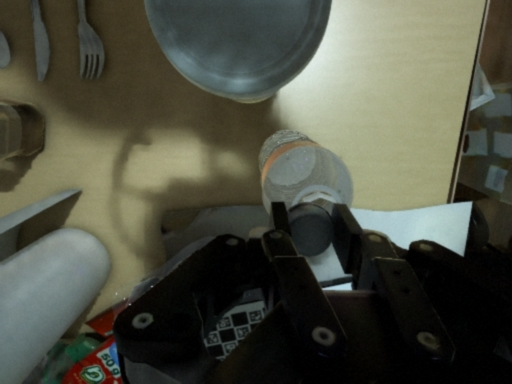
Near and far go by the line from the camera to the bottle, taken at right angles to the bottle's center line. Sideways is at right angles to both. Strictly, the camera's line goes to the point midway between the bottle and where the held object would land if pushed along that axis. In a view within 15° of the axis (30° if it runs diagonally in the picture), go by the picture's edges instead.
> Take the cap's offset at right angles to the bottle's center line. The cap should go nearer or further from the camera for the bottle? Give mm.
Nearer, 1.1 mm.

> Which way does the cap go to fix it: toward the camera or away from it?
Toward the camera, 1.1 mm.

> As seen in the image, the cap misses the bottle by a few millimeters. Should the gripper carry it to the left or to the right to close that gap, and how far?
To the right, 9.8 mm
